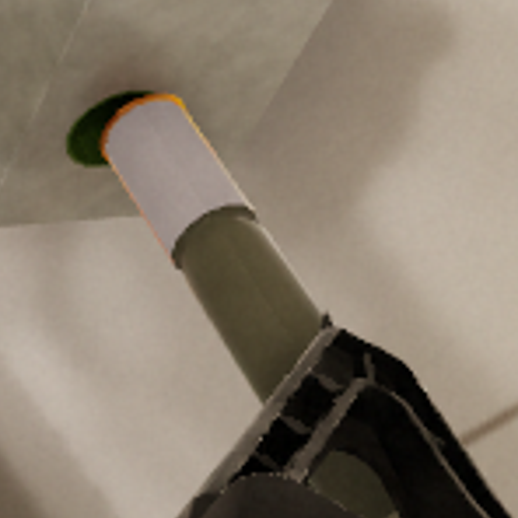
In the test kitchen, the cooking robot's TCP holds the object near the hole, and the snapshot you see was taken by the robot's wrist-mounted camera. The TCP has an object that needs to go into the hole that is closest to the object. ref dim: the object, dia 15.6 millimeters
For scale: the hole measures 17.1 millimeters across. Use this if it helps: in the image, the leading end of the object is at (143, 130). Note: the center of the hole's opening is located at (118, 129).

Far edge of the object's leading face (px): (157, 155)
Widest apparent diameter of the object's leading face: 96 px
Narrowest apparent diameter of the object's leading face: 59 px
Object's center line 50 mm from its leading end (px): (291, 357)
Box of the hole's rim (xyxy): [70, 92, 165, 164]
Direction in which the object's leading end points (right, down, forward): [-0.48, -0.65, 0.59]
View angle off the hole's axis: 55 deg
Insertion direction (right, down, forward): [-0.45, -0.72, 0.53]
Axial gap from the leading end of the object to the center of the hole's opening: 4 mm
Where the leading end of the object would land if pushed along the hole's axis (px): (134, 113)

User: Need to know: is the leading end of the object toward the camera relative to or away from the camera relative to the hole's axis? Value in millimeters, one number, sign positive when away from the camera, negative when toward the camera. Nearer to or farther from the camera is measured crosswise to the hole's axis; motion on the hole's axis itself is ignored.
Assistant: -2

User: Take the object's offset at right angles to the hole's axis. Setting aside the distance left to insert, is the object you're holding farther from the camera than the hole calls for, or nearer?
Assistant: Nearer

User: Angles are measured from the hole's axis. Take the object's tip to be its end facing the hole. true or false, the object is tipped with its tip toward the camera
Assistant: false

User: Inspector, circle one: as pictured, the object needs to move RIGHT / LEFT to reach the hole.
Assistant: Left

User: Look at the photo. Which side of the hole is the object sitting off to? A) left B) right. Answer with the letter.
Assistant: B
